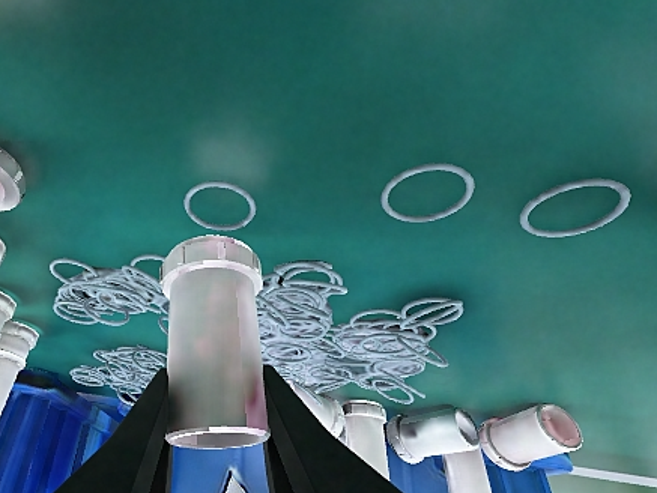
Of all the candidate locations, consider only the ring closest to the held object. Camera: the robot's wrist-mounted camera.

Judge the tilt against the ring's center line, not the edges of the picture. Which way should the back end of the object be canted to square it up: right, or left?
It should be canted left.

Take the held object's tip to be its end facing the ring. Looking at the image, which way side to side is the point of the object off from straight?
Left

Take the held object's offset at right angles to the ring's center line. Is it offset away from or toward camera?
Away

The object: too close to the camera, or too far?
Too far
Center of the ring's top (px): (219, 209)
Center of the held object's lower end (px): (210, 259)
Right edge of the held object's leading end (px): (253, 260)
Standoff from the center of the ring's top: 19.1 mm
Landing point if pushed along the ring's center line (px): (218, 212)
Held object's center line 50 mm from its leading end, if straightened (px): (183, 436)
